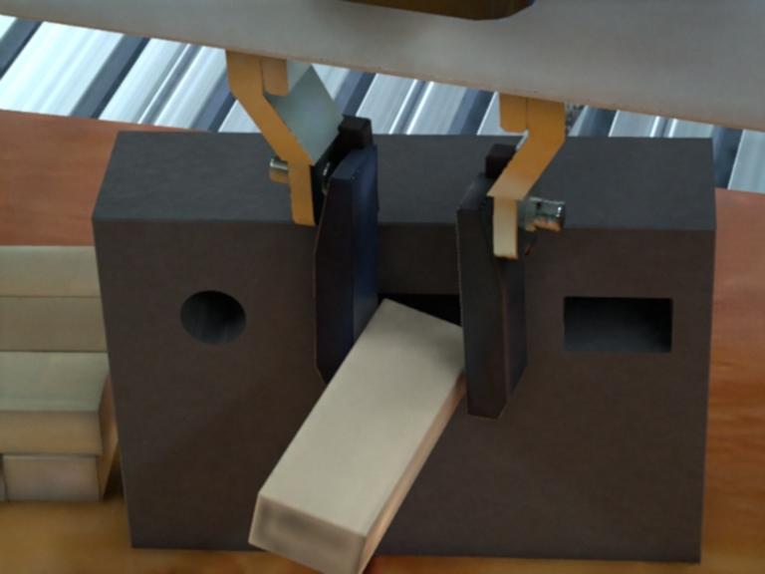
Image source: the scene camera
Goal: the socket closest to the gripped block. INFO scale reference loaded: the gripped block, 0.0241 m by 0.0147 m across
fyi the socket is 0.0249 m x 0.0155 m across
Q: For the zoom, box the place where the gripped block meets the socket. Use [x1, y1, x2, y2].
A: [200, 104, 670, 574]
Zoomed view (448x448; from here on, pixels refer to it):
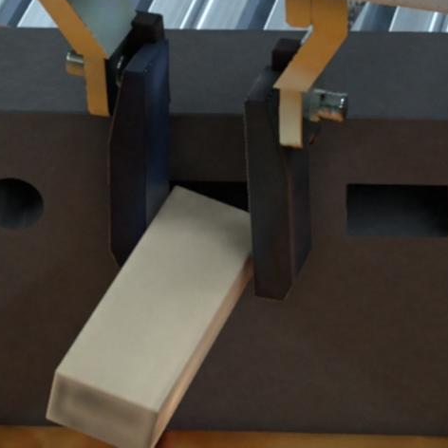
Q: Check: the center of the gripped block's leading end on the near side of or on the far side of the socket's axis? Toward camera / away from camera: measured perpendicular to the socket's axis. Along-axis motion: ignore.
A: near side
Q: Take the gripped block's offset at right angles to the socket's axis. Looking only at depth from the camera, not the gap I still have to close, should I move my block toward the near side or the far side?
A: Toward the far side.
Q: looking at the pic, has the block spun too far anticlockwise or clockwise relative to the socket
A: clockwise
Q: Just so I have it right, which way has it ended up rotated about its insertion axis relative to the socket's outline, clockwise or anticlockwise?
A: Clockwise
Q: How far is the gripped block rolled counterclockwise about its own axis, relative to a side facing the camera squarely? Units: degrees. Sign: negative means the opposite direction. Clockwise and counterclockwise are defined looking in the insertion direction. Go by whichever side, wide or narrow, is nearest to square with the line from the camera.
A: 13
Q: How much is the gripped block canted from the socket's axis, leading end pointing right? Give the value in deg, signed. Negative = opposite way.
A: 15
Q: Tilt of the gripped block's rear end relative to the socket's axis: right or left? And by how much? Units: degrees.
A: left, 15°
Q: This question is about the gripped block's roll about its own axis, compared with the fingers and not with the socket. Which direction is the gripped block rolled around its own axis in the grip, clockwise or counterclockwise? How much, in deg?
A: clockwise, 14°
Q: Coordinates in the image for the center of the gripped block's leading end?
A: (216, 225)
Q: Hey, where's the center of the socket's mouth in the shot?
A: (203, 207)
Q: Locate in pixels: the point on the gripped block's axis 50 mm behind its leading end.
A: (142, 347)
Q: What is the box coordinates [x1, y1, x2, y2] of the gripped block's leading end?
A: [164, 183, 270, 266]
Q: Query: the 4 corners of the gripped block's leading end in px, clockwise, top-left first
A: (175, 183), (270, 219), (257, 266), (164, 230)
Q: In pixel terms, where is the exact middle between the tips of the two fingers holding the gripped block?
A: (207, 259)
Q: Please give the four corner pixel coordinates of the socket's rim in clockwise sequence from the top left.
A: (151, 180), (254, 181), (255, 234), (153, 232)
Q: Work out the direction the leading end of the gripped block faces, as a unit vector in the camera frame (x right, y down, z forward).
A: [0.34, -0.53, 0.78]
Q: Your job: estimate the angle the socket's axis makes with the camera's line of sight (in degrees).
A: 36°
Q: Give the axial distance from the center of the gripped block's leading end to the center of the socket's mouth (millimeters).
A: 8.5 mm
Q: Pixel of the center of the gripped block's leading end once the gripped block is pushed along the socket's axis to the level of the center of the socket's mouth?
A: (219, 204)
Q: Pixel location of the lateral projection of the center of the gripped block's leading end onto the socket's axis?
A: (201, 227)
